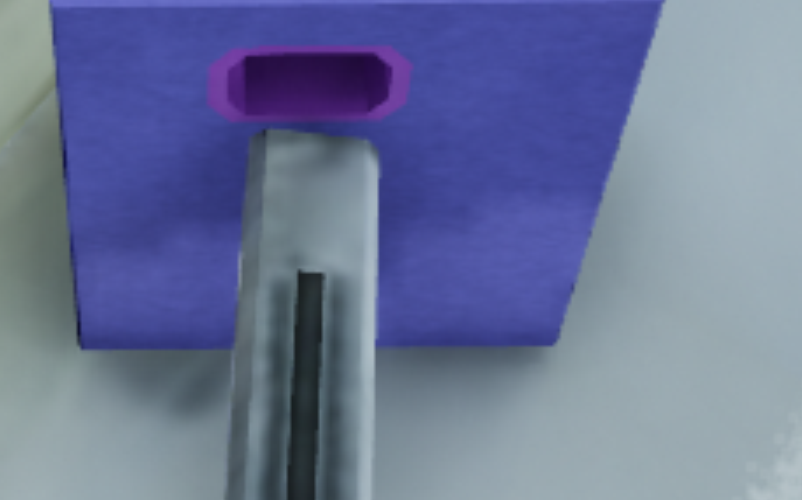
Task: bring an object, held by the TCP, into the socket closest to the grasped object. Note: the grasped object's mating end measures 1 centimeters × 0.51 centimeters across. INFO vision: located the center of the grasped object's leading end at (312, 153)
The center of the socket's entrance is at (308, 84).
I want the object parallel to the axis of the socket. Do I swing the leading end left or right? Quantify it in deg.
Left, 5°

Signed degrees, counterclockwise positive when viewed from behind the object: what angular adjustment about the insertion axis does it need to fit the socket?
+5

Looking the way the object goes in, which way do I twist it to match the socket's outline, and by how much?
Counterclockwise, 5°

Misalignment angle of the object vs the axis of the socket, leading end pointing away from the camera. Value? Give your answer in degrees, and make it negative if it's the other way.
4

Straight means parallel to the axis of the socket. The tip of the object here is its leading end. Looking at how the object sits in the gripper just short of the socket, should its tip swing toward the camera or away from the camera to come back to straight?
Its tip should swing 4° toward the camera.

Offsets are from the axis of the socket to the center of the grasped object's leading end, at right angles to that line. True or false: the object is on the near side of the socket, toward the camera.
False

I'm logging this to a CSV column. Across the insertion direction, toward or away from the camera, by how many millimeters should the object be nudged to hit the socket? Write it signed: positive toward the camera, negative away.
1.6

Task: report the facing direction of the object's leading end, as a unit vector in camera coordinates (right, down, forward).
[0.09, -0.81, 0.58]

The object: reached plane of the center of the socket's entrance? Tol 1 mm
No

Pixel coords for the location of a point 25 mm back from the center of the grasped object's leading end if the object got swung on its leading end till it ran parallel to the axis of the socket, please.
(328, 440)

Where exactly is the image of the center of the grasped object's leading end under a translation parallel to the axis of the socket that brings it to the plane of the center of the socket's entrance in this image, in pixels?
(309, 96)
